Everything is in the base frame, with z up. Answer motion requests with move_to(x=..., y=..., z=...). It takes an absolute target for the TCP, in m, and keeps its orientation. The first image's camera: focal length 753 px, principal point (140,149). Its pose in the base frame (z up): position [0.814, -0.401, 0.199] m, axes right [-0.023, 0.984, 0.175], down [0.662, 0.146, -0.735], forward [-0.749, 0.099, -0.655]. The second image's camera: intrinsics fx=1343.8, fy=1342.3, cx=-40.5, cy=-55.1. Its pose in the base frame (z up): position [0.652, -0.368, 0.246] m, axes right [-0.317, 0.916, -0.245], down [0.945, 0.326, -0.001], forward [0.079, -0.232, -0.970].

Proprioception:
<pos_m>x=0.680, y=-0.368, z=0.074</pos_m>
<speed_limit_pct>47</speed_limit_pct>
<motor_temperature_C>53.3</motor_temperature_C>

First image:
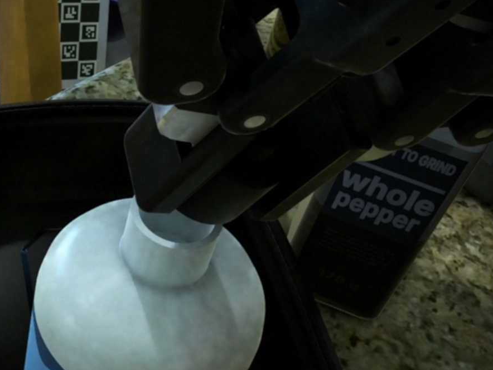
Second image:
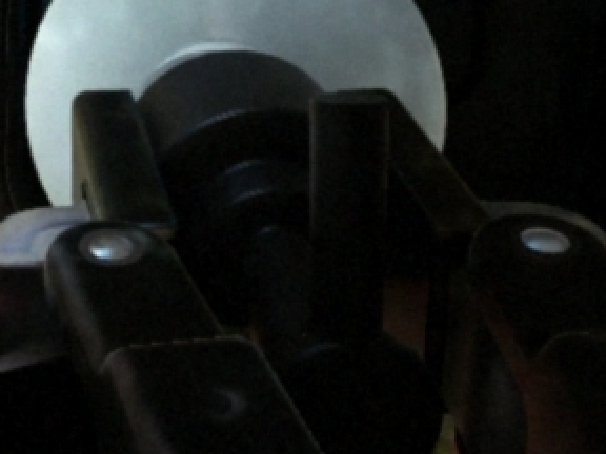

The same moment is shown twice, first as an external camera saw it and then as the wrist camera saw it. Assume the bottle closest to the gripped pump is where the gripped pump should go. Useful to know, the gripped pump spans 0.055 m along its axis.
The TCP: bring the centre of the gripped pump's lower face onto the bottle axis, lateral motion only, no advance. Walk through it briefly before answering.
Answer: Now at x=0.680, y=-0.368, z=0.074
Move by x=0.001, y=-0.003, z=0.000
x: 0.680 + 0.001 = 0.681
y: -0.368 - 0.003 = -0.371
z: 0.074 + 0.000 = 0.074
Answer: move_to(x=0.681, y=-0.371, z=0.074)
